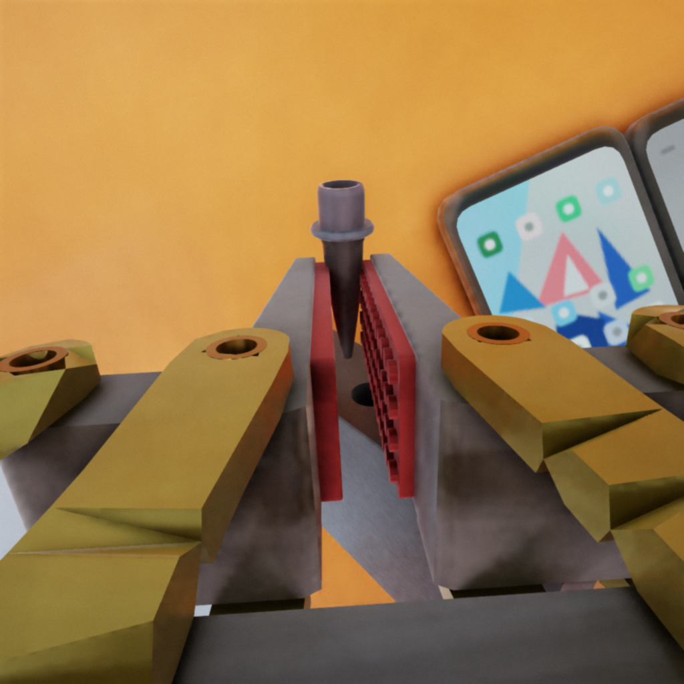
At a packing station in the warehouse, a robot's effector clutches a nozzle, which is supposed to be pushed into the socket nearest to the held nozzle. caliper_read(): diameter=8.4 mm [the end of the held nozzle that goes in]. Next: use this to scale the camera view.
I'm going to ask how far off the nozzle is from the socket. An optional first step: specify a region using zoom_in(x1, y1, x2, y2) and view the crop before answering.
zoom_in(250, 240, 460, 450)
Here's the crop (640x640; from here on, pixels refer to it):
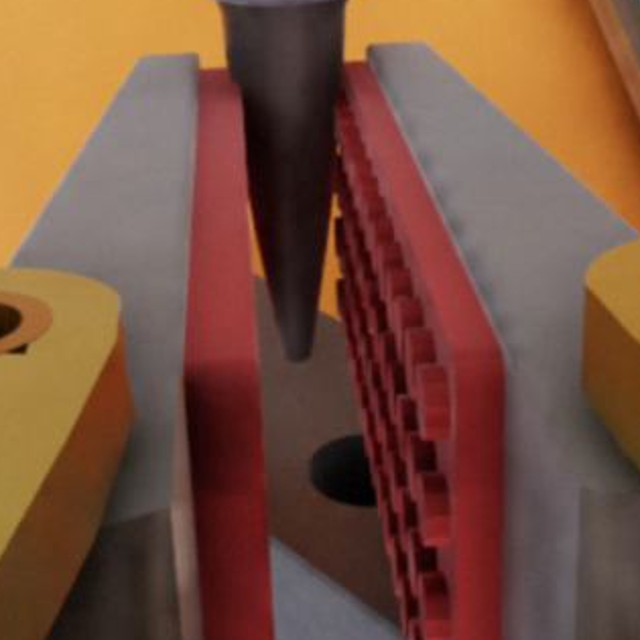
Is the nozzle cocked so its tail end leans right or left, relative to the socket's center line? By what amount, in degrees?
left, 1°
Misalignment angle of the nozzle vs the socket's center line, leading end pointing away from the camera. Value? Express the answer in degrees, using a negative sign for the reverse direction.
0
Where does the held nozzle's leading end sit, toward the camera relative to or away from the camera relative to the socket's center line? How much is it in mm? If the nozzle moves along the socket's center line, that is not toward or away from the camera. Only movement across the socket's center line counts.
away, 3.6 mm
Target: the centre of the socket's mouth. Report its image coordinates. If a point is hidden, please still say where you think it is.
(367, 469)
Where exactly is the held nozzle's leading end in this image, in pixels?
(297, 357)
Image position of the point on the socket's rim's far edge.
(366, 434)
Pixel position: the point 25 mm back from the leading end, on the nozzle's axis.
(285, 68)
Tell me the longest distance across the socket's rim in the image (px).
121 px
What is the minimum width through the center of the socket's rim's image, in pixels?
73 px
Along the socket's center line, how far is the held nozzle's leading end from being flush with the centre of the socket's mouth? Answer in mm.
8.7 mm
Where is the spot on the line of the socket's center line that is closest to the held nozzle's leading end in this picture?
(368, 380)
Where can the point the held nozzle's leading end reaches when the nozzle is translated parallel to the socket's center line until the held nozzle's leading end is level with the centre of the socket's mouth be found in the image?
(299, 444)
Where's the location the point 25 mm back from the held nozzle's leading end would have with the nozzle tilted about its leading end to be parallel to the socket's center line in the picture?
(290, 67)
